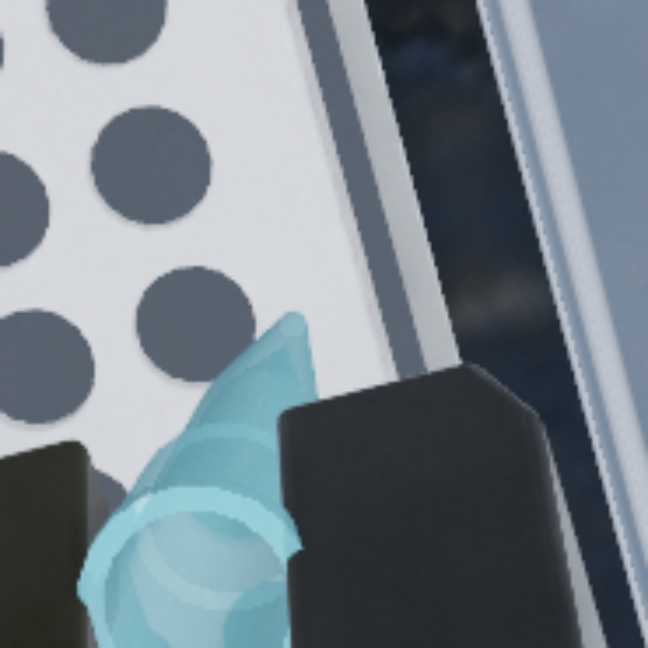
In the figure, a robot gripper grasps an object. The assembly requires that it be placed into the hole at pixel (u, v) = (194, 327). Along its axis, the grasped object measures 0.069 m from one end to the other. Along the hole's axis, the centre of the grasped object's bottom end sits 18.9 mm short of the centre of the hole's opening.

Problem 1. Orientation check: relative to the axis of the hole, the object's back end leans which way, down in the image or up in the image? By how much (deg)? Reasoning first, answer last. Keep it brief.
Leading end at (293, 324)
50 mm back along its center line: (231, 497)
If it were straight, that would be at (259, 508)
The difference has a component of 10.3 px up in the image
At about 22.17 px/mm, that's 10.3 / 22.17 = 0.5 mm
Its back end leans asin(0.5 / 50) = 1° that way, so its leading end points down in the image
Final answer: up, 1°
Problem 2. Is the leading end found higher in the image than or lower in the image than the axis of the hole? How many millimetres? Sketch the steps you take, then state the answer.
Leading end at (293, 324), hole at (194, 327)
Gap along the axis ≈ 18.9 mm
Pushed straight in, it lands at (302, 275)
Its miss has a component of 52.5 px up in the image
Scale that way ≈ 15.67 px/mm
Offset = 52.5 / 15.67 = 3.4 mm
Final answer: higher, 3.4 mm
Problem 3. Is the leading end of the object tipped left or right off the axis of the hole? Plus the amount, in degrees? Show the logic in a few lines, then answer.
Leading end at (293, 324)
50 mm back along its center line: (231, 497)
If it were straight, that would be at (259, 508)
The difference has a component of 28.8 px left
At about 22.63 px/mm, that's 28.8 / 22.63 = 1.3 mm
Its back end leans asin(1.3 / 50) = 1° that way, so its leading end points right
Final answer: right, 1°
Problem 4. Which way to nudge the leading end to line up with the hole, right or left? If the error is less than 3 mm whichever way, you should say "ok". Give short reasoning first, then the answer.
Leading end at (293, 324), hole at (194, 327)
Gap along the axis ≈ 18.9 mm
Pushed straight in, it lands at (302, 275)
Its miss has a component of 107.7 px right
Scale that way ≈ 15.85 px/mm
Offset = 107.7 / 15.85 = 6.8 mm
Final answer: left
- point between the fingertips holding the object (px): (231, 540)
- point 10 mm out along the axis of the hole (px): (185, 354)
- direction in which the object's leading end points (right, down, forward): [0.06, -0.15, 0.99]
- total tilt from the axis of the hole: 2°
